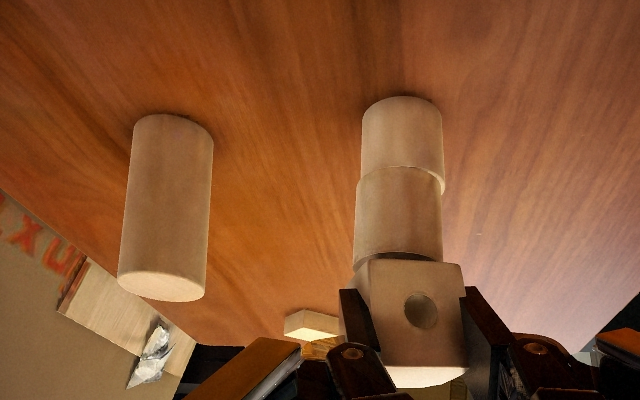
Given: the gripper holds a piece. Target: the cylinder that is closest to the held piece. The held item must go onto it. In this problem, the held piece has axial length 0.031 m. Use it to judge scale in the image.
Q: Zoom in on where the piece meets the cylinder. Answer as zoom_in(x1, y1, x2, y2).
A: zoom_in(290, 190, 500, 400)
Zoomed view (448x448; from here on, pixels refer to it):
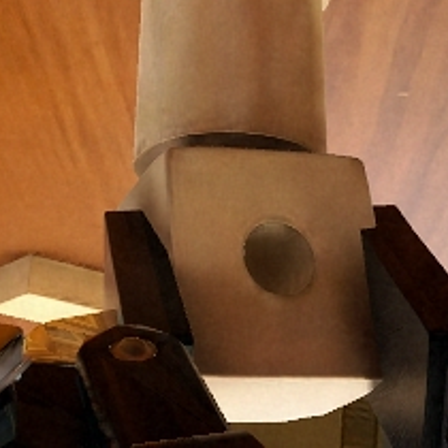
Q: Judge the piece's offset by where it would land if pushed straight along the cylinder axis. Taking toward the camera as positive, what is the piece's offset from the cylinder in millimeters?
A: 3 mm
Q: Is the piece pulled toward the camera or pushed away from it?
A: pulled
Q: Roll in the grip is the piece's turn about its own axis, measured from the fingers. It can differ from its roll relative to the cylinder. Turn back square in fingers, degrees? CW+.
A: -12°
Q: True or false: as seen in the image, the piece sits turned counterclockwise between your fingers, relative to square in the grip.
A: False
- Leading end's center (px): [229, 186]
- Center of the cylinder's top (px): [229, 172]
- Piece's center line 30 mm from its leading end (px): [251, 399]
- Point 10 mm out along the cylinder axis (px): [229, 237]
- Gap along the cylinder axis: 3 mm
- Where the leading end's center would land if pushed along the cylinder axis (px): [229, 164]
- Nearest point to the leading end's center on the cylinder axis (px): [229, 193]
